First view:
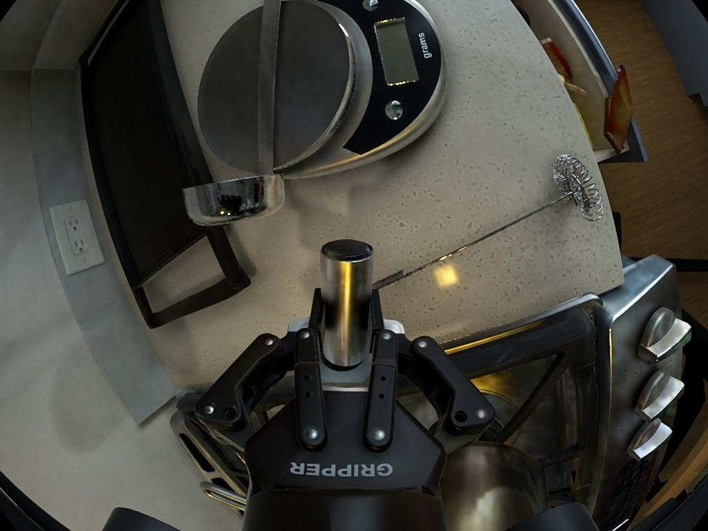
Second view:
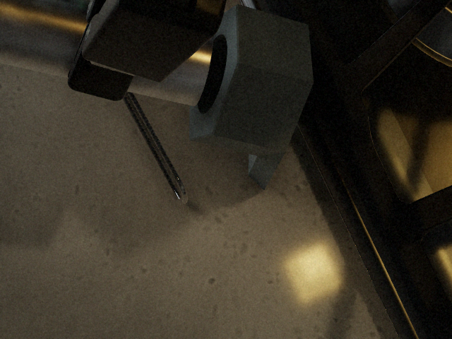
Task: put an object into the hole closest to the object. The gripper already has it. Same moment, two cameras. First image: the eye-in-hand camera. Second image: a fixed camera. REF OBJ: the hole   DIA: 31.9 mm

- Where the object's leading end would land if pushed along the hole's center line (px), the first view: (345, 354)
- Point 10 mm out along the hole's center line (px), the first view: (341, 344)
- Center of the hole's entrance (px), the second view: (211, 74)
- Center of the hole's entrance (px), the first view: (342, 353)
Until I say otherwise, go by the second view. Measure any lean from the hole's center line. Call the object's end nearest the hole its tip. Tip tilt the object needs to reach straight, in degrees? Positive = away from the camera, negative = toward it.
+6°
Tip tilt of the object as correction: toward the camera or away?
As correction, the tip should be tilted 6° away from the camera.
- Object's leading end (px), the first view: (345, 350)
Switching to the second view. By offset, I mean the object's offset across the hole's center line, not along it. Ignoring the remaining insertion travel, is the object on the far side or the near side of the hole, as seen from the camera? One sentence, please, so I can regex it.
It is on the far side.
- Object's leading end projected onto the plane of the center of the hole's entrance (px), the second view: (211, 69)
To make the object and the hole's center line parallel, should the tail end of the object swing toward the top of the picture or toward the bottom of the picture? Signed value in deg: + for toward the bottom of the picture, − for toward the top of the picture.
-1
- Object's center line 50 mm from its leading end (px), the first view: (346, 292)
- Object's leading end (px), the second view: (202, 67)
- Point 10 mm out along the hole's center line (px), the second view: (187, 67)
